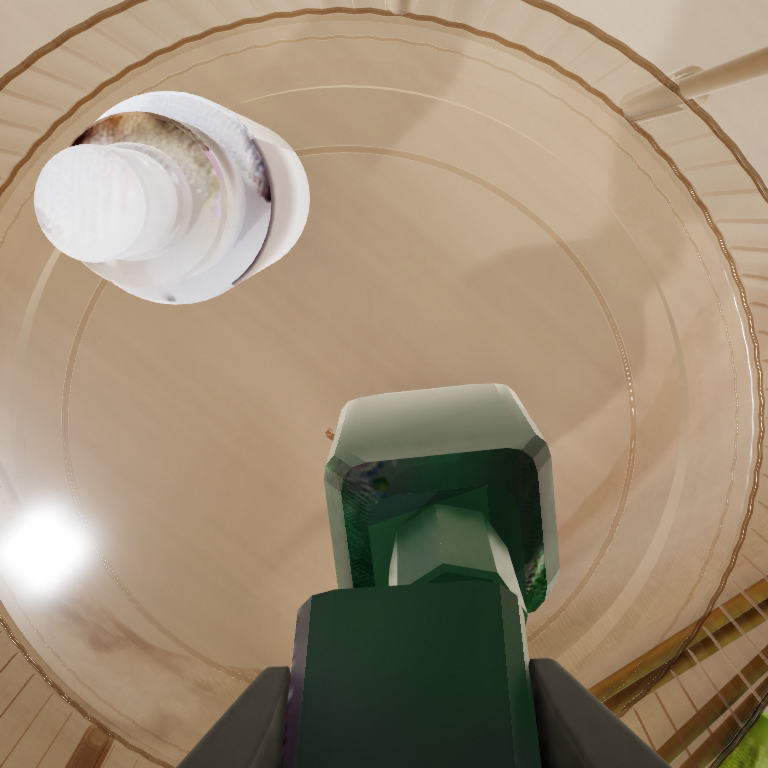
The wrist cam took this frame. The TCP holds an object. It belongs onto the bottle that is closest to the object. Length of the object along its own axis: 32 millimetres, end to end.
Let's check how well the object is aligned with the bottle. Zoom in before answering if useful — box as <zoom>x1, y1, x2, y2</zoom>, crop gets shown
<zoom>190, 348, 610, 768</zoom>
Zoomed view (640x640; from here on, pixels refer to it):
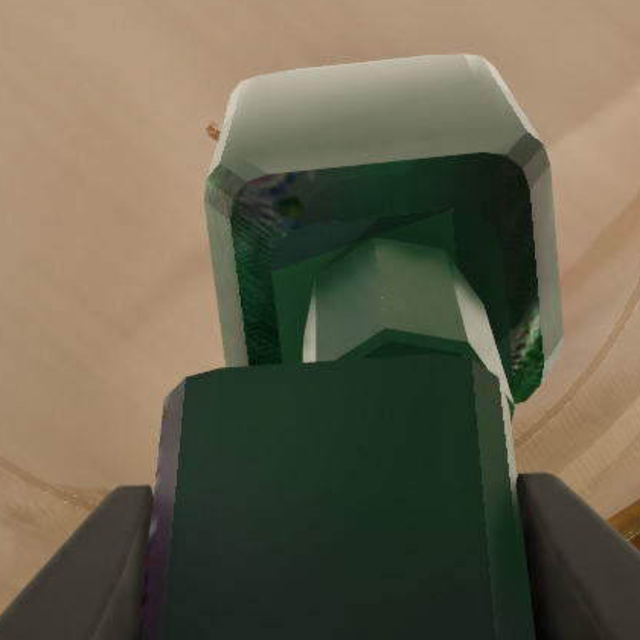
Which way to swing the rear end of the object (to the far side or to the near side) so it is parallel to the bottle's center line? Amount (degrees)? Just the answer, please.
near side, 14°
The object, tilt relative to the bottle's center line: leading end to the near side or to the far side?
near side
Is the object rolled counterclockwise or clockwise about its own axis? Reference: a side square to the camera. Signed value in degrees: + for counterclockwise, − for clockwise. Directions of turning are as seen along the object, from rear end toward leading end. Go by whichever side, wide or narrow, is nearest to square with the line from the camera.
5
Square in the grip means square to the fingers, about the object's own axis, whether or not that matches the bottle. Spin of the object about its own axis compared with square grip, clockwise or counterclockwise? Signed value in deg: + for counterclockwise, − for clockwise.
4
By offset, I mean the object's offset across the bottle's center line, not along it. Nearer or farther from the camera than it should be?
nearer
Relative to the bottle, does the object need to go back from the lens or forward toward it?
Back from the lens, 9 mm.
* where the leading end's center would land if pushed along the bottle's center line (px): (336, 354)
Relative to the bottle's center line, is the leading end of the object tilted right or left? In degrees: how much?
right, 2°
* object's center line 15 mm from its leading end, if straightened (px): (345, 588)
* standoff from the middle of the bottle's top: 29 mm
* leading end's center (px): (341, 490)
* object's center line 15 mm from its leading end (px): (342, 626)
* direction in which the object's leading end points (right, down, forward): [0.02, -0.44, 0.90]
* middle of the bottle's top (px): (407, 427)
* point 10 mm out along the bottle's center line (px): (414, 473)
